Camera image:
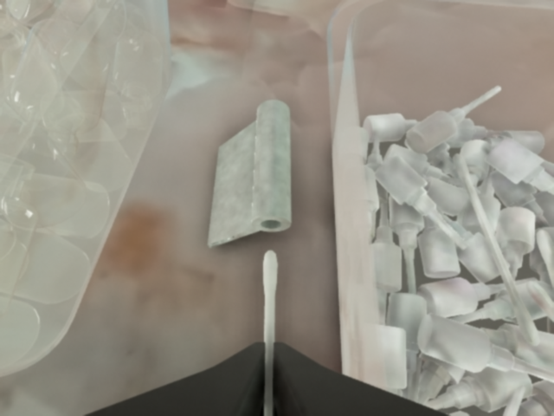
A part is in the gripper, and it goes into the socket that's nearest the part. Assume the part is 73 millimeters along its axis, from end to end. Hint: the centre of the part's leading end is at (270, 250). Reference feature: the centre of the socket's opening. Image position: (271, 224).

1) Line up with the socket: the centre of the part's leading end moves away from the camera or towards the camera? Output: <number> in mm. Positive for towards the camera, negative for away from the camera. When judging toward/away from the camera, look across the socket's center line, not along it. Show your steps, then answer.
Leading end at (270, 250), socket at (271, 224)
Gap along the axis ≈ 9.9 mm
Pushed straight in, it lands at (271, 220)
Its miss has a component of 4.3 px towards the camera
Scale that way ≈ 1.28 px/mm
Offset = 4.3 / 1.28 = 3.4 mm
Answer: -3.4
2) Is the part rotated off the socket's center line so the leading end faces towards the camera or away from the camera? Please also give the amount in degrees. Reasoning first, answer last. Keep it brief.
If it were straight, the part would be seen about 71° from end-on
It's seen about 79° from end-on
Its back end leans 79 - 71 = 8° away from the camera, so its leading end points towards the camera
Answer: Towards, 8°
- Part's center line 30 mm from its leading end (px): (269, 363)
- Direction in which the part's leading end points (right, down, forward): [0.00, -0.95, 0.32]
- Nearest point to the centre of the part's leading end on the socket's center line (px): (270, 254)
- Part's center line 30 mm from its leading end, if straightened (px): (268, 364)
